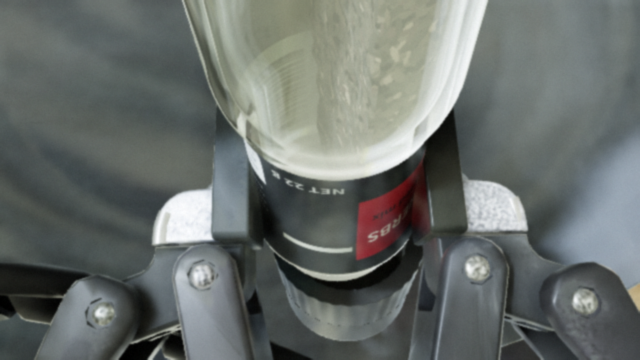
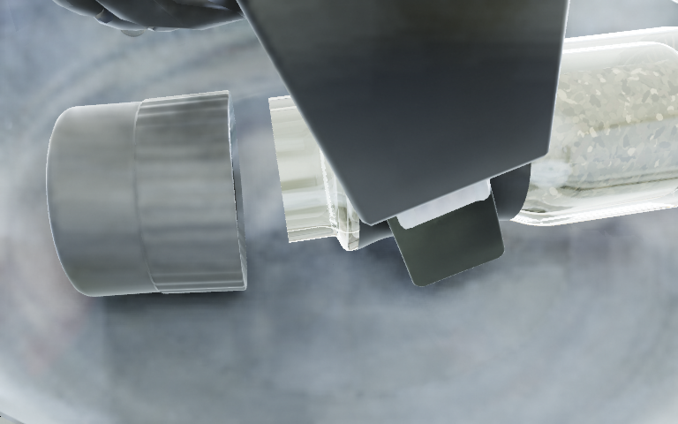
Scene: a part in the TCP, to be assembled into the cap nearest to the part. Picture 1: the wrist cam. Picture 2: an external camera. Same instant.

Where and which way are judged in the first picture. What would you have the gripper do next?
Tilt the part's back end 4° away from the viewer, pivoting on its leading end. Move the part 3.2 mm to the right and 2.4 mm away from the viewer. Then push it straight in.
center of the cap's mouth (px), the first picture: (347, 233)
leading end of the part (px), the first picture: (336, 223)
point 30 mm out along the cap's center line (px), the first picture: (349, 169)
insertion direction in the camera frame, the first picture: [0.02, 0.60, 0.80]
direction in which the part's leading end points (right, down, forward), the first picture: [0.03, 0.54, 0.84]
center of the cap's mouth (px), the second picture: (238, 190)
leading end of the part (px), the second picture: (278, 171)
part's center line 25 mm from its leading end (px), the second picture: (385, 156)
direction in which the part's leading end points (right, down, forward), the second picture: [-0.99, 0.14, -0.09]
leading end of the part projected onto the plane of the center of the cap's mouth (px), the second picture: (237, 173)
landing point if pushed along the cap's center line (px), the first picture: (336, 240)
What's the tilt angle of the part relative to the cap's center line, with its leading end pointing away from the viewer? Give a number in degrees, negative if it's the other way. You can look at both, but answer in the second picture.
+2
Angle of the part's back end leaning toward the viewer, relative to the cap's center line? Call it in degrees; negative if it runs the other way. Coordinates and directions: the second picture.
+2
